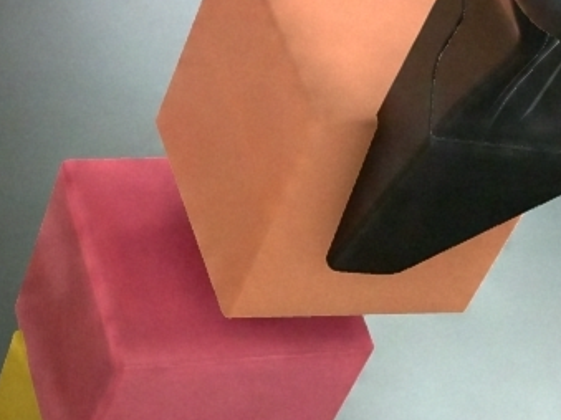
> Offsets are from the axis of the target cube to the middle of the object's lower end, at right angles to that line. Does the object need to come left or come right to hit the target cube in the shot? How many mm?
Left, 8.9 mm
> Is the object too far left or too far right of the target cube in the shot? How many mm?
Right, 8.9 mm
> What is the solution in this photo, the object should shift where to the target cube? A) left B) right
A
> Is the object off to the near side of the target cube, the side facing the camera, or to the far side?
far
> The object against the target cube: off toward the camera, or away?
away
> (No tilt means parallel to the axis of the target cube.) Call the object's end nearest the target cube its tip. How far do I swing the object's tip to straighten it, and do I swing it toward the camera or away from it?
4°, away from the camera
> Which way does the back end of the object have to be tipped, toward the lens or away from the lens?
Toward the lens
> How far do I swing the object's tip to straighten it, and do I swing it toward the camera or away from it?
4°, away from the camera
